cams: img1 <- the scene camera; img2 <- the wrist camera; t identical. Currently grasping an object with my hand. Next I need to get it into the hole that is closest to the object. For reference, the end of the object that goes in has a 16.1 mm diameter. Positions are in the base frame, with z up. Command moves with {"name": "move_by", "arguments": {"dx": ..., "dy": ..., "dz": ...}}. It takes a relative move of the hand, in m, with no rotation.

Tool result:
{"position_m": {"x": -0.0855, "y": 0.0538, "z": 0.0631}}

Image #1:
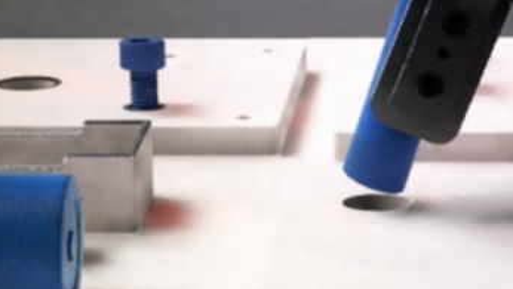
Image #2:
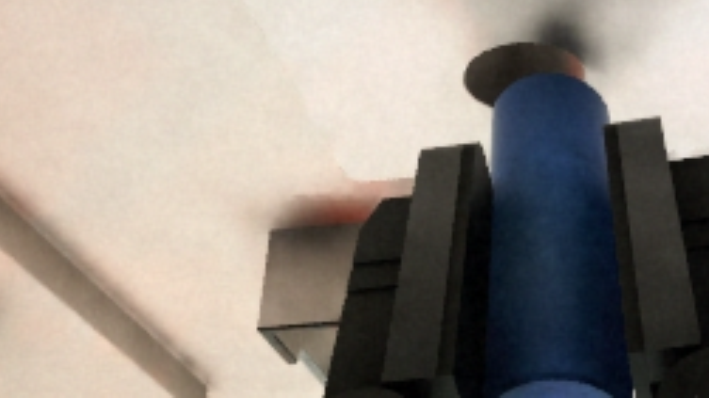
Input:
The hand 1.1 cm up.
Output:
{"name": "move_by", "arguments": {"dx": 0.0000, "dy": 0.0000, "dz": 0.0110}}
